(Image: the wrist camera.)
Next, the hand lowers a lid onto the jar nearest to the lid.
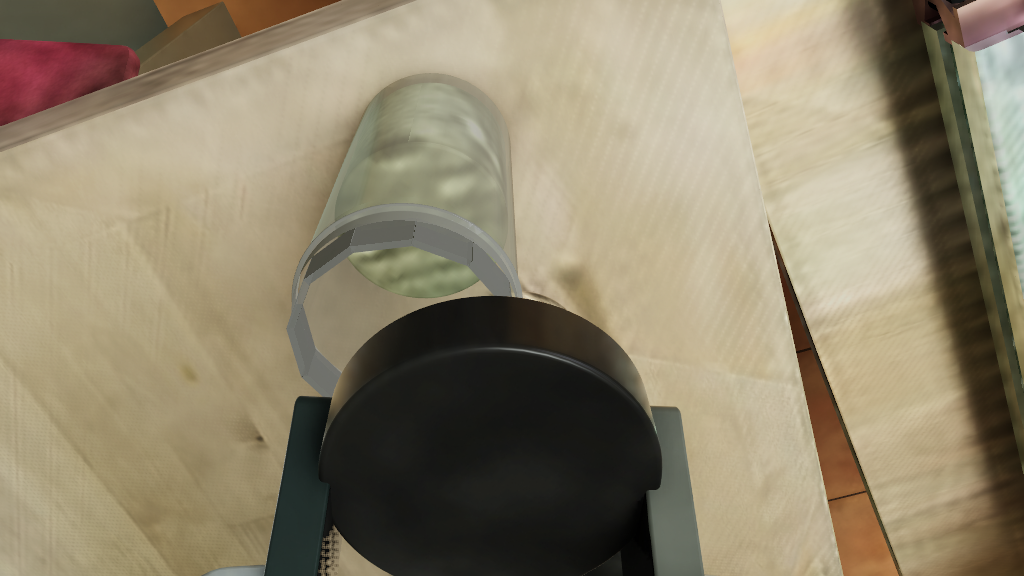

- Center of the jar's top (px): [403, 341]
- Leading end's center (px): [490, 428]
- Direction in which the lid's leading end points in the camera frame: [-0.03, -0.53, 0.85]
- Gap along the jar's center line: 31.5 mm
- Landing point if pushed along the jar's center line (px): [490, 321]
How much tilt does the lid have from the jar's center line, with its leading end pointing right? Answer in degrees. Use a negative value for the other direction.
-1.0
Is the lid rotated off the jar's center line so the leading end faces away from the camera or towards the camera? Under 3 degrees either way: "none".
none
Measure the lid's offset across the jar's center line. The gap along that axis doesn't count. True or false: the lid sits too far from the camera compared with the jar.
False
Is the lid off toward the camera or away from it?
toward
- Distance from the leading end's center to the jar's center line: 17.5 mm
